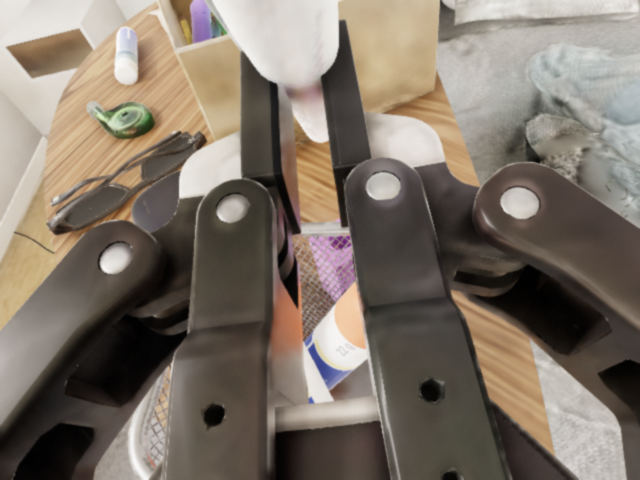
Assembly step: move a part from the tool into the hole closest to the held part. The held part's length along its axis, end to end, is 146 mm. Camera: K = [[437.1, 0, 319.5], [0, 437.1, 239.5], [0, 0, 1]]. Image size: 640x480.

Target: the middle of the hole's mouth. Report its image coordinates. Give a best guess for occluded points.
(341, 238)
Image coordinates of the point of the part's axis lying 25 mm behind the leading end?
(317, 115)
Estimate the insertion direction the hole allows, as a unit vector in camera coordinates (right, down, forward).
[0.16, 0.59, 0.79]
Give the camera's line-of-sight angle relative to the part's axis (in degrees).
9
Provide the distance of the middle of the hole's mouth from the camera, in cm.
24.1 cm
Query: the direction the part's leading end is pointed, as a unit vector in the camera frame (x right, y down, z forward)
[0.05, -0.10, 0.99]
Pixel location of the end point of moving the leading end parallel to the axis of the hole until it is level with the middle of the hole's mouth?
(342, 235)
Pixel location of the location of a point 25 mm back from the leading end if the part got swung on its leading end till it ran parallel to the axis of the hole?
(310, 72)
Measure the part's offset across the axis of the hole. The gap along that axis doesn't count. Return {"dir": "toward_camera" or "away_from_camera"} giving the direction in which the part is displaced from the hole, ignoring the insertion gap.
{"dir": "away_from_camera"}
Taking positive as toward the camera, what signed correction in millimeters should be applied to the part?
+2 mm
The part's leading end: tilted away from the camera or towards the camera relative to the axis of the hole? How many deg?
43° away
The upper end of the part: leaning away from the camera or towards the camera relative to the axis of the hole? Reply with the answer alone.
towards
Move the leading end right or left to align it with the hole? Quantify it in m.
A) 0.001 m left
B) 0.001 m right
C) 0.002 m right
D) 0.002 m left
A
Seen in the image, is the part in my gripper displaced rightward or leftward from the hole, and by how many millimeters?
Rightward, 1 mm
